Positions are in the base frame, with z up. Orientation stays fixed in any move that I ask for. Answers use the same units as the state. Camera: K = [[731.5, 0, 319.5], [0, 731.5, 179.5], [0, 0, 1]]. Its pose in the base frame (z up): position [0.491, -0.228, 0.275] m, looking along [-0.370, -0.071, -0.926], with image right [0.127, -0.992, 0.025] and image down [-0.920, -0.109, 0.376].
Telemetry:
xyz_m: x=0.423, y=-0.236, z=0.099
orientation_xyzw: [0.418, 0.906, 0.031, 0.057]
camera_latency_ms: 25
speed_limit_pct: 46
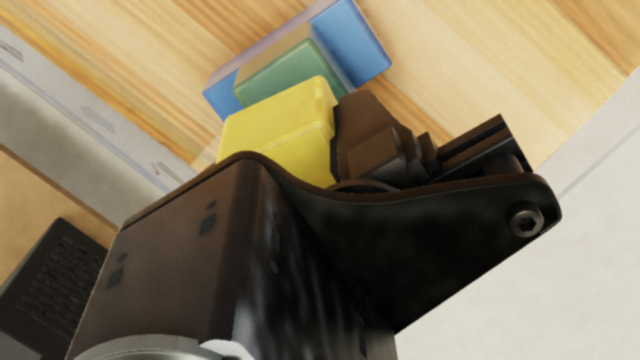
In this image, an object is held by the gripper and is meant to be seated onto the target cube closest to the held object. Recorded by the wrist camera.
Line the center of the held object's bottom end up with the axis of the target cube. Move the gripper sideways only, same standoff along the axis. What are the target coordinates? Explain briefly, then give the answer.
Now at x=0.423, y=-0.236, z=0.099
Move by x=0.002, y=0.000, z=0.000
x: 0.423 + 0.002 = 0.425
y: -0.236 + 0.000 = -0.236
z: 0.099 + 0.000 = 0.099
Answer: x=0.425, y=-0.236, z=0.099
